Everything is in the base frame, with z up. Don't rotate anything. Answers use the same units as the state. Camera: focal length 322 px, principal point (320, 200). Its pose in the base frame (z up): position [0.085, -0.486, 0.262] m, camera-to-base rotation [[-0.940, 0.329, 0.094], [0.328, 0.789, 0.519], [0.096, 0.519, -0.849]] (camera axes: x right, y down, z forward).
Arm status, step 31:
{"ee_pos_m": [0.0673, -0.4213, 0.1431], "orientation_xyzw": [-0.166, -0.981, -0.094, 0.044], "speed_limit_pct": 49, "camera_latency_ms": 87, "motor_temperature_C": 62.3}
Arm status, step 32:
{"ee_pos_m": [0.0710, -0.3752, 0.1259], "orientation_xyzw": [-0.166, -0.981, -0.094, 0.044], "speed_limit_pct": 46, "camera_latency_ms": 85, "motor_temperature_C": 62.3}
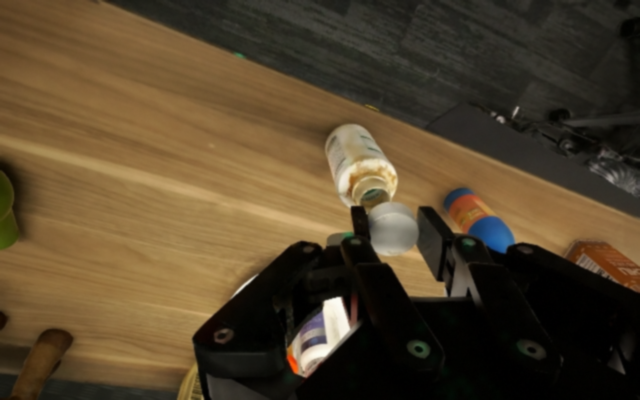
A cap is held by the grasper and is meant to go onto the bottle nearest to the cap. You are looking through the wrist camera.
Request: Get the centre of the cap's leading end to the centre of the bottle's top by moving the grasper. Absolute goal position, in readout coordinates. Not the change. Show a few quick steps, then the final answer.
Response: Now at [0.0710, -0.3752, 0.1259]
Move by [0.0010, 0.0071, -0.0332]
x: 0.0710 + 0.0010 = 0.0720
y: -0.3752 + 0.0071 = -0.3681
z: 0.1259 - 0.0332 = 0.0927
So: [0.0720, -0.3681, 0.0927]

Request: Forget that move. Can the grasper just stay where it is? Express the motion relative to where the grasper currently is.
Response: [0.0000, 0.0000, 0.0000]
